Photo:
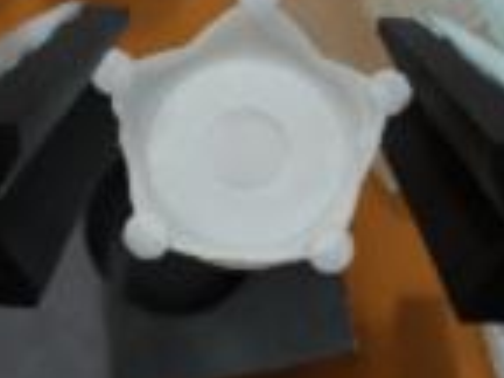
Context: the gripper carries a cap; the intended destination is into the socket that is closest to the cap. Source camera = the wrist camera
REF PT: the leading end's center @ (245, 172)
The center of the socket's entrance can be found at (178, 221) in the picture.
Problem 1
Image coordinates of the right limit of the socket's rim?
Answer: (272, 223)

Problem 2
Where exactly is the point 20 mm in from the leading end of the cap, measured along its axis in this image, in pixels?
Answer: (247, 139)

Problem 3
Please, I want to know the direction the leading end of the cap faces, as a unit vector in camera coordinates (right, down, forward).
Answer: [-0.01, 0.21, 0.98]

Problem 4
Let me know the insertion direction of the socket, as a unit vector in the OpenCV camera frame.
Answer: [-0.17, 0.12, 0.98]

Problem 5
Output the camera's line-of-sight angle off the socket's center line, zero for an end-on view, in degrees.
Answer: 9

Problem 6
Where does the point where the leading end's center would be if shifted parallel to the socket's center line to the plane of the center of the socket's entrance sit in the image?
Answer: (236, 182)

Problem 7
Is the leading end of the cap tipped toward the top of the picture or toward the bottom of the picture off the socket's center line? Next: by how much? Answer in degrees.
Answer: 5° down

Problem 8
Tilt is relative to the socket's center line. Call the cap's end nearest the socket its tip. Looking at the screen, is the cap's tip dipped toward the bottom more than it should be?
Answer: Yes

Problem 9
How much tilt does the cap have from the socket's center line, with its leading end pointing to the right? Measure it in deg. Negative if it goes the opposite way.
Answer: 9

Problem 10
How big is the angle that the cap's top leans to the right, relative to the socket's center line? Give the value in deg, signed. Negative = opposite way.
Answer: -9

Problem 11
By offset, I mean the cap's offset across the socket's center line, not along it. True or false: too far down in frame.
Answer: False
